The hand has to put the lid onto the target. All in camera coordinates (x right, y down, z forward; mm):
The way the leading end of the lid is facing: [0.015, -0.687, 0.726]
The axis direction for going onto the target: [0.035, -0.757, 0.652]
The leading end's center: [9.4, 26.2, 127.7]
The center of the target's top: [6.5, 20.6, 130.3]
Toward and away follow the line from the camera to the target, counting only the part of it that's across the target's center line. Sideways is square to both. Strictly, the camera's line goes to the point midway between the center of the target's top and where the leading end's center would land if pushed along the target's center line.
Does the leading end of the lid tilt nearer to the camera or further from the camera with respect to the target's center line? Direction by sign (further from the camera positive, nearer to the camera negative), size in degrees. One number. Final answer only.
+5.8
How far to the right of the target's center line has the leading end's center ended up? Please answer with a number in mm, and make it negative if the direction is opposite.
+3
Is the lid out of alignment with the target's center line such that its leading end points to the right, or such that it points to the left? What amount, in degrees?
1.4 degrees left
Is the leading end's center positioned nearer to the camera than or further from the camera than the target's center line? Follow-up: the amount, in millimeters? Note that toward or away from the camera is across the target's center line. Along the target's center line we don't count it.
2 mm further
